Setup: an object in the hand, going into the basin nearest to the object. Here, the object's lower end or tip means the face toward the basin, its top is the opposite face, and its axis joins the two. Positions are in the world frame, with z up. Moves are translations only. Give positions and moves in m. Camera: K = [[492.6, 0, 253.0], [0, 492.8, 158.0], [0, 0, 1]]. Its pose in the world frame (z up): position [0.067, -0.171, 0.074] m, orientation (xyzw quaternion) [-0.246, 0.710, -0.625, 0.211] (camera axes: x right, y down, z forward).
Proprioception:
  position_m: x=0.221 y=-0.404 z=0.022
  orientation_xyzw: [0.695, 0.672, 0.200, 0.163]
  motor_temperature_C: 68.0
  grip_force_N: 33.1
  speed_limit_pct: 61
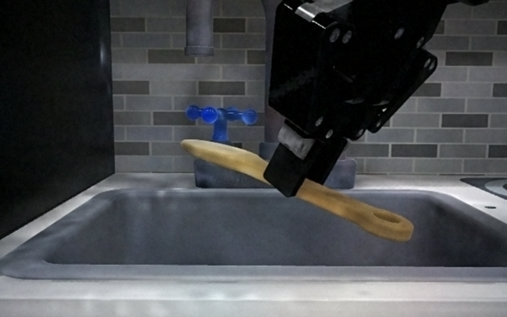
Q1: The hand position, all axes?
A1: x=0.221 y=-0.404 z=0.022

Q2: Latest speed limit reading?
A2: 61%
